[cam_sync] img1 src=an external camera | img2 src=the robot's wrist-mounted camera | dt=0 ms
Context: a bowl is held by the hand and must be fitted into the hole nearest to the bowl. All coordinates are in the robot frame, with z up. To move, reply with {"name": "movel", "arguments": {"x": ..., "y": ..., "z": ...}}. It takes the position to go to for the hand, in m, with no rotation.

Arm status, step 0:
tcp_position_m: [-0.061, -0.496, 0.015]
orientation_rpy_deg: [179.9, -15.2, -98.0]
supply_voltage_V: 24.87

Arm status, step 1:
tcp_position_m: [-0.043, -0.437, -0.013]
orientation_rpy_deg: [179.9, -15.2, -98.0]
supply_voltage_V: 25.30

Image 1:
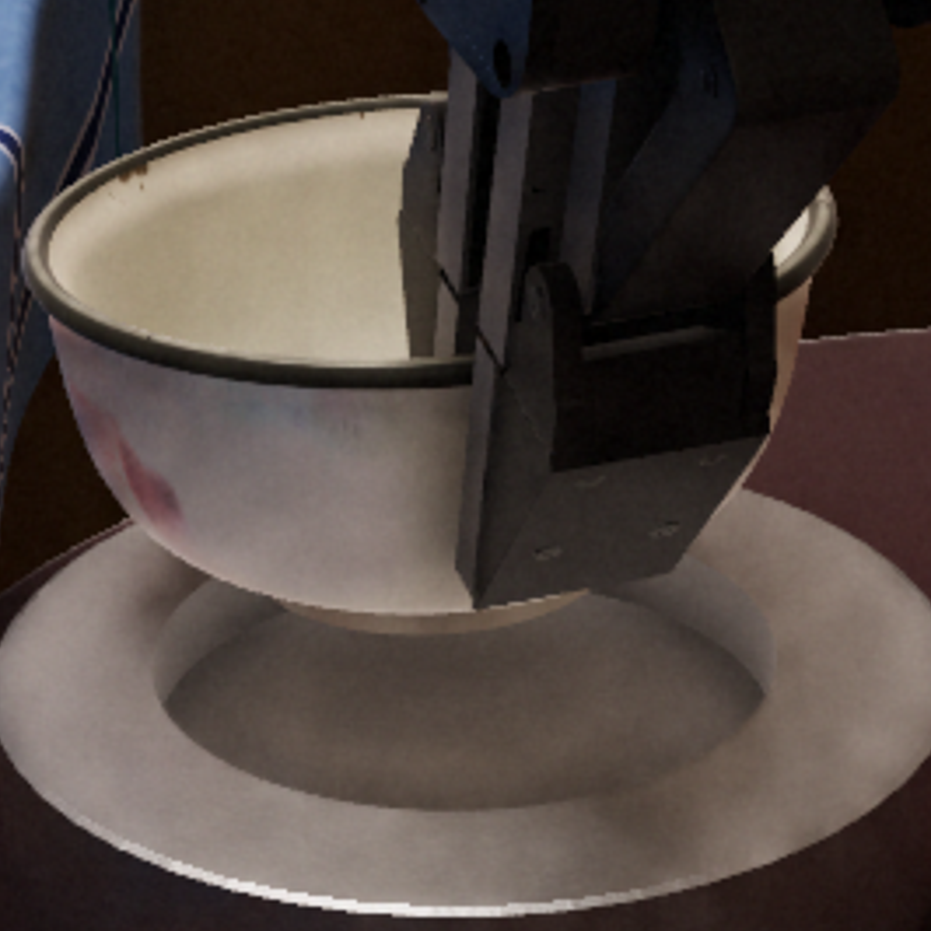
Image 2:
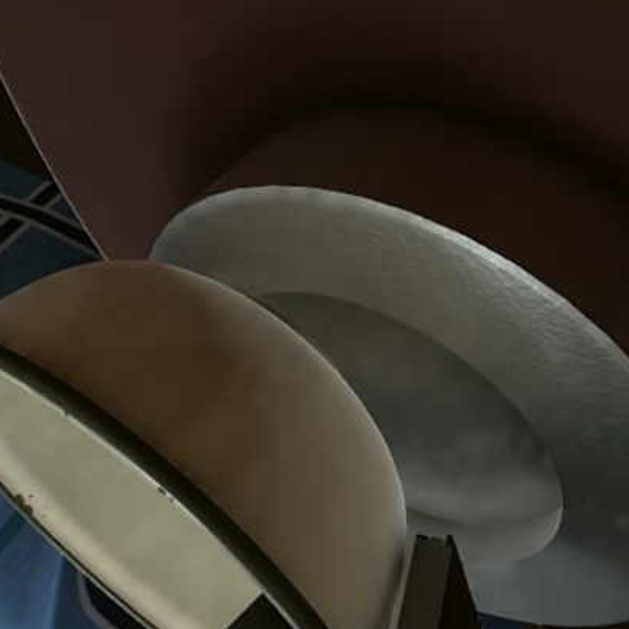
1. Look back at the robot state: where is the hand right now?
[-0.043, -0.437, -0.013]
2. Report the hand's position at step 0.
[-0.061, -0.496, 0.015]
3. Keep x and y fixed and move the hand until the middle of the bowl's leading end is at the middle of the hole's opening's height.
{"name": "movel", "arguments": {"x": -0.043, "y": -0.437, "z": -0.014}}
